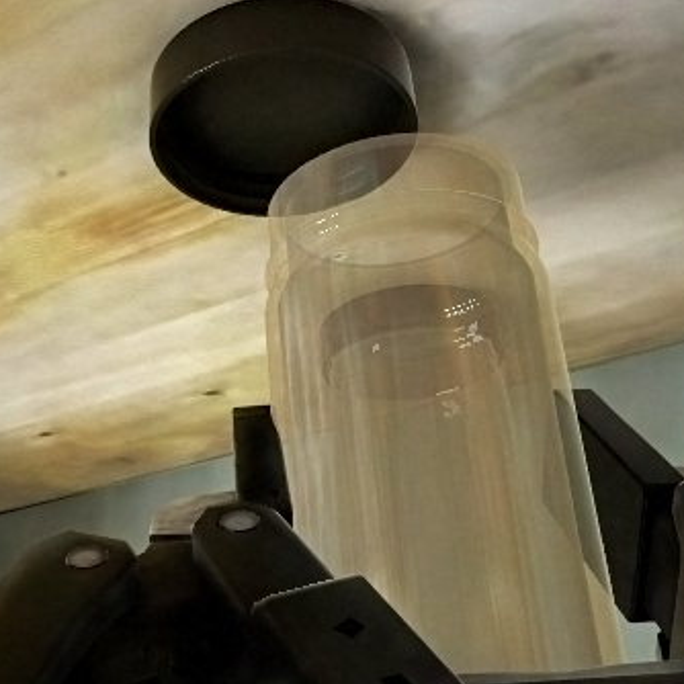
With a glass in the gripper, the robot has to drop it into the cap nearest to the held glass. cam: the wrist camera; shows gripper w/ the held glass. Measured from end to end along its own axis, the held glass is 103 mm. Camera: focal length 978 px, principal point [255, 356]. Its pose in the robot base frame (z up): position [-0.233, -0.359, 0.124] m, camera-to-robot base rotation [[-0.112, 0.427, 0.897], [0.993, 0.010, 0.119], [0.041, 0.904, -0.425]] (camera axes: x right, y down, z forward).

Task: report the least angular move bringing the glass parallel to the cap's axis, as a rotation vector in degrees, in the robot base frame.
[1, -1, 0]
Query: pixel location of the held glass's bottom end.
[392, 209]
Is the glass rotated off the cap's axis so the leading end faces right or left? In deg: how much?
1 deg left
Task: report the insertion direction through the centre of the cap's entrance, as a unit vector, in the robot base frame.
[0.00, 0.00, -1.00]
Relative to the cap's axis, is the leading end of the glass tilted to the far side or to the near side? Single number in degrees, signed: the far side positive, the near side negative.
-1
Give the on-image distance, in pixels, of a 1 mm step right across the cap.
5.4
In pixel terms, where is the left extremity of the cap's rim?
[157, 157]
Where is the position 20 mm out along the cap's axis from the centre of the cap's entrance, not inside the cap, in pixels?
[289, 235]
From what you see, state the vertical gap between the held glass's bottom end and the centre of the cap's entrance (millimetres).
15.3
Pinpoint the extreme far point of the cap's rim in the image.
[295, 213]
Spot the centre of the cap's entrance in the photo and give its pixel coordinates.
[283, 143]
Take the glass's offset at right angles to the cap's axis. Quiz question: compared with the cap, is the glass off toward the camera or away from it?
Away from it
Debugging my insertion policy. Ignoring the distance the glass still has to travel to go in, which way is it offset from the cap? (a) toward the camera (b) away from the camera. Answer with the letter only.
b
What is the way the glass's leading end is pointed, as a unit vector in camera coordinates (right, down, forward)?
[-0.05, -0.91, 0.41]
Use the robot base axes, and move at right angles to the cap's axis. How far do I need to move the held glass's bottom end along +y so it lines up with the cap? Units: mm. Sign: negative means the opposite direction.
-18.5
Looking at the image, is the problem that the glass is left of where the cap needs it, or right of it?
It's right of it.
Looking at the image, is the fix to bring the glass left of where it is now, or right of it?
The fix is to bring it left.
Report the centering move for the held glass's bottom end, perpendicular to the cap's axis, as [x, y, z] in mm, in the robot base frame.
[1.9, -18.5, 0.0]
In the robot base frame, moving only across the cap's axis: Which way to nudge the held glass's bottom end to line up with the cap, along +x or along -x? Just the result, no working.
+x
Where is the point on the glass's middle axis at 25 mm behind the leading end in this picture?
[408, 336]
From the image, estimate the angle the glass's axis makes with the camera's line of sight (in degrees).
58
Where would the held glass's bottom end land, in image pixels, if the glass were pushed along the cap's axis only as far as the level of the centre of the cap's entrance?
[384, 140]
